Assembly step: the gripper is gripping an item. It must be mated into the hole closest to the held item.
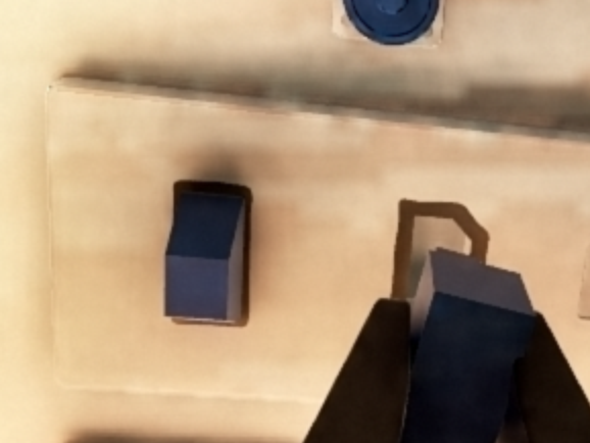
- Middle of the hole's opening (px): (439, 271)
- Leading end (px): (448, 308)
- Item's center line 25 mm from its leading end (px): (460, 381)
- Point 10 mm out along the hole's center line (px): (442, 290)
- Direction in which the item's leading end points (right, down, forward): [-0.14, -0.37, 0.92]
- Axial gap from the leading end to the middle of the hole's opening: 3.44 cm
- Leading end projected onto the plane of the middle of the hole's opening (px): (436, 239)
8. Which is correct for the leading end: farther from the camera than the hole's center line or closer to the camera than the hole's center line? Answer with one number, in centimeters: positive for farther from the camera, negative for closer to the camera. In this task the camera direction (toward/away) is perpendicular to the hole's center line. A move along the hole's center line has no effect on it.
-0.55
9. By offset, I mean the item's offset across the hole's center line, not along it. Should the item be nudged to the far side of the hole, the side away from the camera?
Yes
